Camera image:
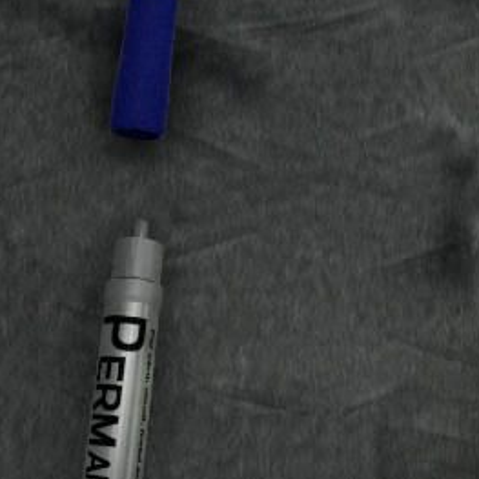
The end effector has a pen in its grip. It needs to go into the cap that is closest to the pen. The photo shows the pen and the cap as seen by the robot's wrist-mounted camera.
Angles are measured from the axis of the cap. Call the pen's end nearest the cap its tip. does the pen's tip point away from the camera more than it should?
yes
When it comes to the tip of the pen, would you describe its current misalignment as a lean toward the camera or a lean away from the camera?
Away
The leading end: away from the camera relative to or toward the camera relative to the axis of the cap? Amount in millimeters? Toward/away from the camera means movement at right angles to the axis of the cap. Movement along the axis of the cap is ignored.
Unclear from this view: probably between 17.0 mm toward and 6.0 mm toward. A closer look or another angle would help.
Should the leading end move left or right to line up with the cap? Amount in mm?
left, 4.6 mm
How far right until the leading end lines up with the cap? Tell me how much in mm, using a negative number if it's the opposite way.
-4.6
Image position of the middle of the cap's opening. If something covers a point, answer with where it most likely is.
[136, 134]
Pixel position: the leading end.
[142, 219]
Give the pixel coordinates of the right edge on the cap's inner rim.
[160, 137]
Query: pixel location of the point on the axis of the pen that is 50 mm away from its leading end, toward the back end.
[121, 398]
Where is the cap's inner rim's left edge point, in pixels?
[112, 131]
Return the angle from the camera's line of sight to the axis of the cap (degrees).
78°
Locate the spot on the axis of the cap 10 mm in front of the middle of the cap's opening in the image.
[132, 167]
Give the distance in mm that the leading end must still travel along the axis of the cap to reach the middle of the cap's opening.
25.8 mm
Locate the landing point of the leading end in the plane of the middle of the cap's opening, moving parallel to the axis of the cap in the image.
[153, 129]
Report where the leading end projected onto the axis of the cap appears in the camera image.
[125, 219]
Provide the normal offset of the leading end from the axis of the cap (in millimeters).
10.7 mm
